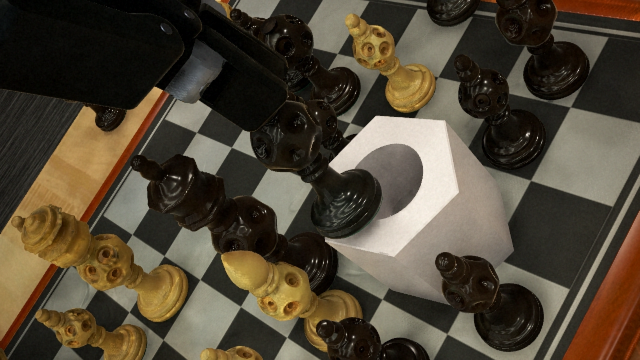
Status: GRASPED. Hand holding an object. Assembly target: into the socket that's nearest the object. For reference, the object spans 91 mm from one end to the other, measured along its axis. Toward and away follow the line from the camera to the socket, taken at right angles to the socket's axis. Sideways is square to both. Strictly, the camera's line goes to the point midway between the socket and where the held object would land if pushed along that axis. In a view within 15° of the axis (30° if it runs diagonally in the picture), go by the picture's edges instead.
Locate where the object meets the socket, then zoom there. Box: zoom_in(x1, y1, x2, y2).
zoom_in(230, 60, 520, 350)
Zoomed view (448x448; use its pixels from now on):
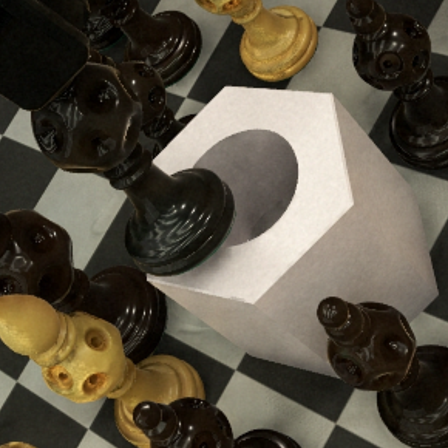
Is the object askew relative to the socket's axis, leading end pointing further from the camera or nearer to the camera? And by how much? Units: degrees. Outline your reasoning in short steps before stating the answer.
Leading end at (186, 230)
50 mm back along its center line: (74, 107)
If it were straight, that would be at (76, 140)
The difference has a component of 26.8 px further from the camera
At about 2.76 px/mm, that's 26.8 / 2.76 = 9.7 mm
Its back end leans asin(9.7 / 50) = 11° that way, so its leading end points nearer to the camera
=> nearer, 11 deg
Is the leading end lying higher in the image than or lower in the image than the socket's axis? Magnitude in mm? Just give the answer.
lower, 17.7 mm
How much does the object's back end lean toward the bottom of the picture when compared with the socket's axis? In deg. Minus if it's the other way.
-6
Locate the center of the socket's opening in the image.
(237, 186)
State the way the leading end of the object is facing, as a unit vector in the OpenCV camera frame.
[0.56, 0.61, 0.56]
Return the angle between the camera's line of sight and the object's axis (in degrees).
53 deg
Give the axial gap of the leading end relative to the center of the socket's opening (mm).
4.9 mm
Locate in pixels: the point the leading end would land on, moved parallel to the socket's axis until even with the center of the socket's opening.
(195, 237)
